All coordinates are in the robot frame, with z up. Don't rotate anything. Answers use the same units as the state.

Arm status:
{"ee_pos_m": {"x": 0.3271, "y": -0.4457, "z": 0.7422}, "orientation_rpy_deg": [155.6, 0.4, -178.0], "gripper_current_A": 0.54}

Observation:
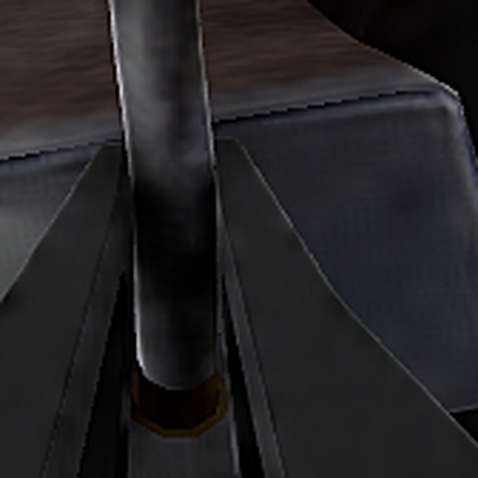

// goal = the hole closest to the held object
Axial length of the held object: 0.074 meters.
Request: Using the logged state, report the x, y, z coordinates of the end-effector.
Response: {"x": 0.3271, "y": -0.4457, "z": 0.7422}
